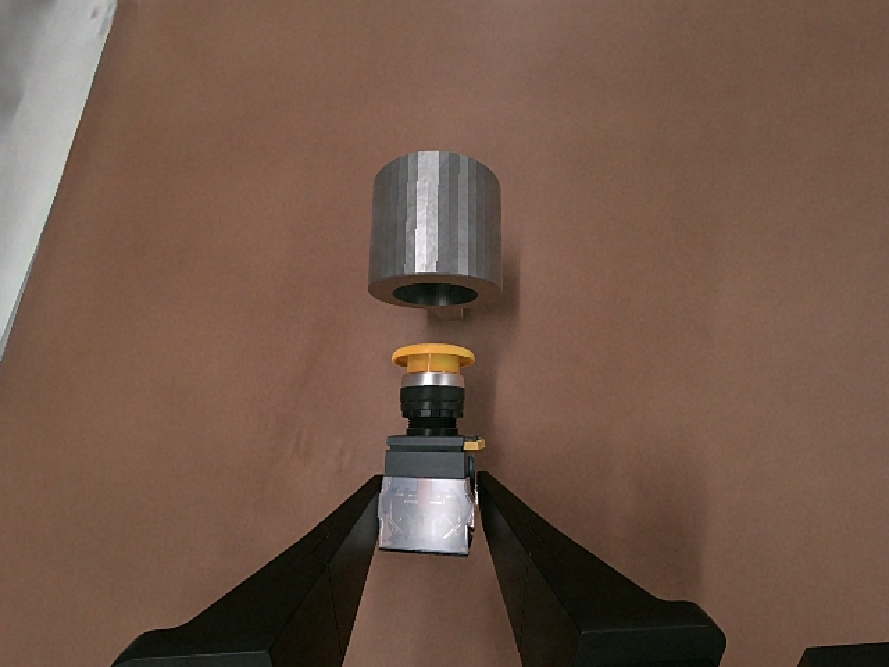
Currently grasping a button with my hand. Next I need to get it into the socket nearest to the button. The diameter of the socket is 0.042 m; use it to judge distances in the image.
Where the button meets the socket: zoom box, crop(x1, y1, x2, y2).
crop(140, 207, 600, 667)
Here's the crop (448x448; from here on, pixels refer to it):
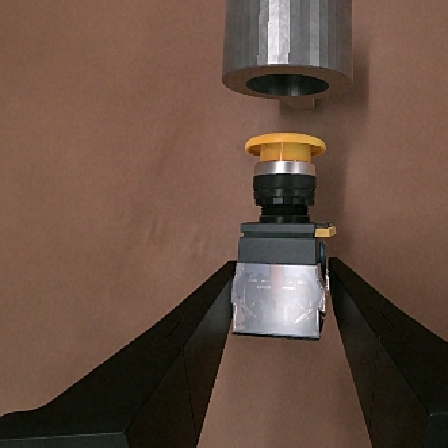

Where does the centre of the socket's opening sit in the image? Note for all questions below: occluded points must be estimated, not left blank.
[287, 86]

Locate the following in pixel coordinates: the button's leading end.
[285, 139]

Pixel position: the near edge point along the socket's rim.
[287, 73]

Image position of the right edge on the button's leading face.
[319, 139]

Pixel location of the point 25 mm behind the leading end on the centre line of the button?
[285, 191]

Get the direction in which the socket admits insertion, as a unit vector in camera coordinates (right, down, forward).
[0.01, -0.99, 0.13]

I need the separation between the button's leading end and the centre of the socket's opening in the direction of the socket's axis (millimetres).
26.8 mm

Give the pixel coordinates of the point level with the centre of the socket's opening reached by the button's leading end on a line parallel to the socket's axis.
[286, 86]

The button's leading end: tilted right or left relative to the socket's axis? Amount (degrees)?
Left, 0.4°

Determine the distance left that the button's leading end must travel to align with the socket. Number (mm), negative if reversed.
-0.4

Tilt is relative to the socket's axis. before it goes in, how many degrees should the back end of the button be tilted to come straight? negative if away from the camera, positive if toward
-10.2°

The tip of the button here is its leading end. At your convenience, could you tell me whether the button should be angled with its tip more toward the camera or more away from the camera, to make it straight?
Toward

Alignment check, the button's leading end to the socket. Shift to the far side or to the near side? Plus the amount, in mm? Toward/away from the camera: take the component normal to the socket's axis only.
Can't tell exactly from this view: probably between 8.0 mm to the near side and 4.0 mm to the far side. A closer look or another angle would help.

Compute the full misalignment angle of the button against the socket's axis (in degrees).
10.2°
